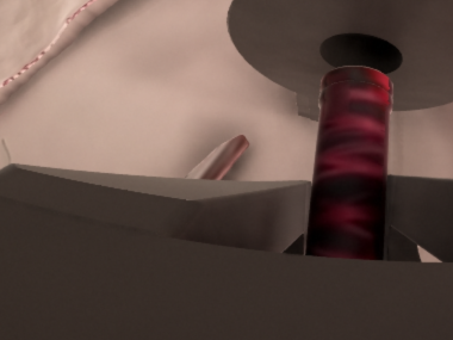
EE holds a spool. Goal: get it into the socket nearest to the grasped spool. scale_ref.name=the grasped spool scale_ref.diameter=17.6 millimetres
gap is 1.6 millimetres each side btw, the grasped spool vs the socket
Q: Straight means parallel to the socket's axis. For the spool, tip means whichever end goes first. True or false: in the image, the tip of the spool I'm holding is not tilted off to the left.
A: False
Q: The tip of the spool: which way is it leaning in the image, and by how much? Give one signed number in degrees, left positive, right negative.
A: 4°
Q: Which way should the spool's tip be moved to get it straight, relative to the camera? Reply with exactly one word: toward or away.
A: toward
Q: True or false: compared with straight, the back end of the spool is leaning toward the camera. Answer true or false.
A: true
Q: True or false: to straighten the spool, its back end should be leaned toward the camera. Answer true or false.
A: false
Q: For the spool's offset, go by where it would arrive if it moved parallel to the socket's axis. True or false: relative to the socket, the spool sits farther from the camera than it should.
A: True
